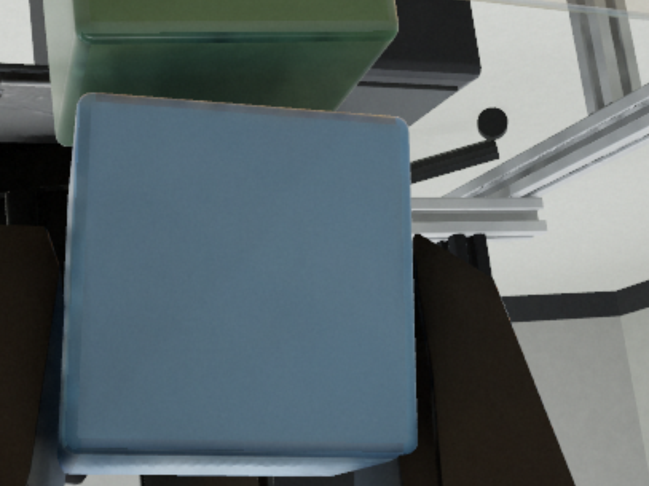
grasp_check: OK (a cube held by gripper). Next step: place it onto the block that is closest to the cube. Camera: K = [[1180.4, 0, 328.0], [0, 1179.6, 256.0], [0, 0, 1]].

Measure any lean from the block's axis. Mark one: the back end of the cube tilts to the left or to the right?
left

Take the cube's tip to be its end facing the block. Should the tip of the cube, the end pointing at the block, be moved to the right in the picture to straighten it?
No

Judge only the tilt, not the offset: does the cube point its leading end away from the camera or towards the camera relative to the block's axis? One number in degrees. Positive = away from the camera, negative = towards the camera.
1

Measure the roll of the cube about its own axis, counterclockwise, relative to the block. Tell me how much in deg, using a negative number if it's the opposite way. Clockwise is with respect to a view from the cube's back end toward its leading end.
3

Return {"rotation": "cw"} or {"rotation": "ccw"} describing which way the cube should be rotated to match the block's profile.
{"rotation": "cw"}

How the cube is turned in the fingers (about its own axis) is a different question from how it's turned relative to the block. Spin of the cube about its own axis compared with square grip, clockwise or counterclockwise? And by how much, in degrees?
clockwise, 6°

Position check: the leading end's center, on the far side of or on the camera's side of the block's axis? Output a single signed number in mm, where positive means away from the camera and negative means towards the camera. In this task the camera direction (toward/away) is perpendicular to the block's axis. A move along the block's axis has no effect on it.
-0.1

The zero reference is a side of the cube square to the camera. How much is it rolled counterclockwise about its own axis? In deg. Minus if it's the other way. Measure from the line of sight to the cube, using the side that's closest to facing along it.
-8

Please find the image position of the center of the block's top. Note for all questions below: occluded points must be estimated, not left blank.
[216, 97]

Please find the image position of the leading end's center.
[225, 153]

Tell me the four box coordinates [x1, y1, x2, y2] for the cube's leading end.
[68, 86, 412, 203]

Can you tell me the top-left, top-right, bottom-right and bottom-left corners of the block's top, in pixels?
[75, 37], [406, 34], [318, 140], [54, 150]

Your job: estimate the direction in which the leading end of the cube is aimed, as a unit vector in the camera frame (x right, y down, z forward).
[0.00, -0.97, 0.24]

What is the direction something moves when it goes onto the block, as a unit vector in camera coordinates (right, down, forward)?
[-0.13, -0.97, 0.20]

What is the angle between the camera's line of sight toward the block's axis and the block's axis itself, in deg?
70°

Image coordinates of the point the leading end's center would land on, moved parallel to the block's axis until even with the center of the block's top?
[218, 96]
